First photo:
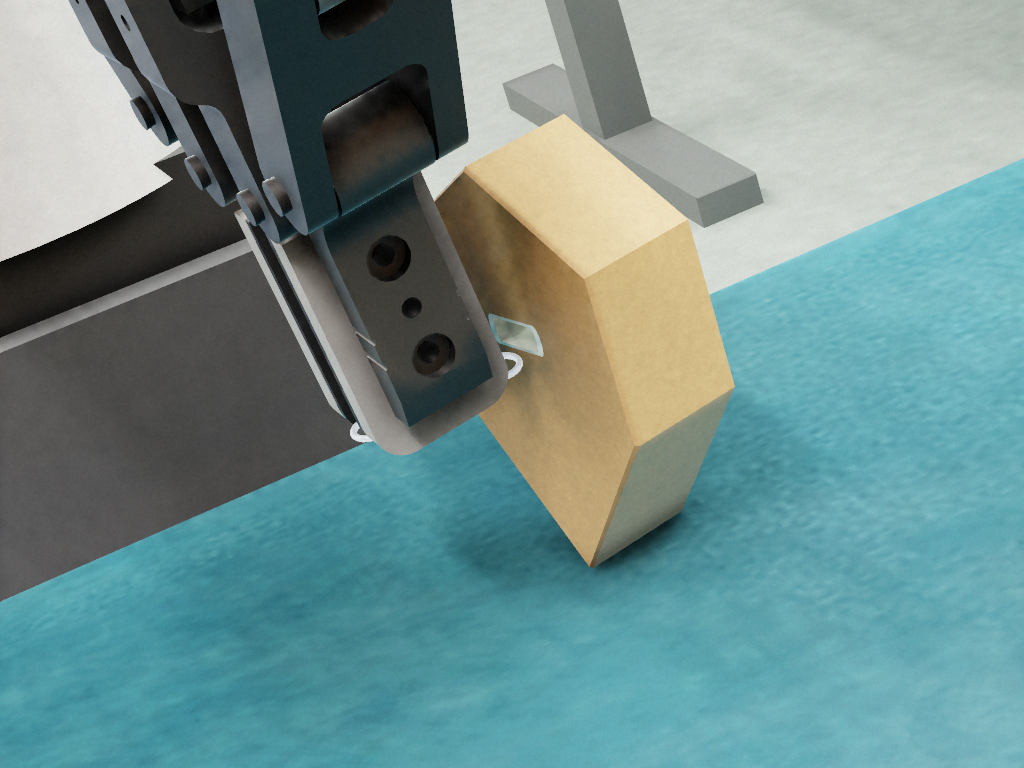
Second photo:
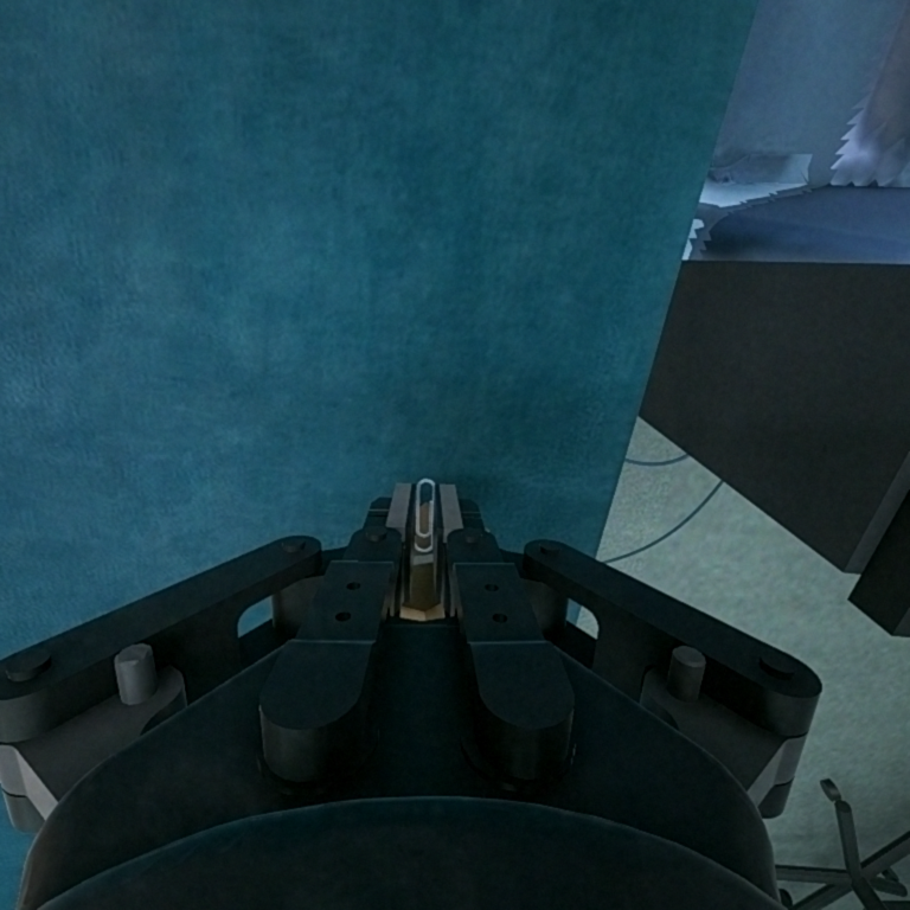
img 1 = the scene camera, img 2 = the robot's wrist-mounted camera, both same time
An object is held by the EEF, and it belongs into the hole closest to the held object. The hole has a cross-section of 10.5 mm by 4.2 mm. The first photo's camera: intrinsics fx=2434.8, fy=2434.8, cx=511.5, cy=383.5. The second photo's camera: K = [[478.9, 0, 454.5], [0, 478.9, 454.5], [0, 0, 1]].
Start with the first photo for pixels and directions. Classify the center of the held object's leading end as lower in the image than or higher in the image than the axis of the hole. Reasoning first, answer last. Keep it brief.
Leading end at [519, 357], hole at [515, 334]
Gap along the axis ≈ 0.8 mm
Pushed straight in, it lands at [523, 354]
Its miss has a component of 21.4 px toward the bottom of the picture
Scale that way ≈ 6.78 px/mm
Offset = 21.4 / 6.78 = 3.2 mm
Answer: Lower
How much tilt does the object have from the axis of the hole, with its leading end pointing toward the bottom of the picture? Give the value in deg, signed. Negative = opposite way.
4
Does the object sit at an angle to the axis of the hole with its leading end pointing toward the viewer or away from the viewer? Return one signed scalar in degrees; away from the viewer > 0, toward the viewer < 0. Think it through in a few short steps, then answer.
Leading end at [519, 357]
20 mm back along its center line: [401, 415]
If it were straight, that would be at [412, 419]
The difference has a component of 9.6 px away from the viewer
At about 2.78 px/mm, that's 9.6 / 2.78 = 3.5 mm
Its rear end leans asin(3.5 / 20) = 10° that way, so its leading end points toward the viewer
Answer: -10
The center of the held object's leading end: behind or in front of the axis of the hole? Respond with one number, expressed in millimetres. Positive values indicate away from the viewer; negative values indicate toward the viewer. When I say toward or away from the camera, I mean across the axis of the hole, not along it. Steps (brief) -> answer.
The first photo: leading end at [519, 357], hole at [515, 334]
The second photo: leading end at [423, 551], hole at [425, 558]
Let g be the gap along the axis, d the offset away from the first photo's camera, and s the offset downward in the first photo
s ≈ 3.2 mm
In the first photo it looks 1.1 mm out along the axis: 0.89 g + 0.45 d = 1.1
In the second photo it looks -0.2 mm across the axis (right is positive): 0.94 d - 0.33 s = -0.2
Solving: g = 0.8 mm, d = 0.9 mm
Answer: 0.9
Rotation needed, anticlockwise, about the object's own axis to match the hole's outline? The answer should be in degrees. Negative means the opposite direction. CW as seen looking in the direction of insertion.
6
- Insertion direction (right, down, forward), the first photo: [0.77, -0.46, 0.44]
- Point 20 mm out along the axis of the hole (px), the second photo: [415, 508]
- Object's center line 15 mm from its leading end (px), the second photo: [424, 514]
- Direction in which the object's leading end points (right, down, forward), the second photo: [-0.05, 0.93, 0.37]
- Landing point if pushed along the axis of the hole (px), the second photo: [423, 553]
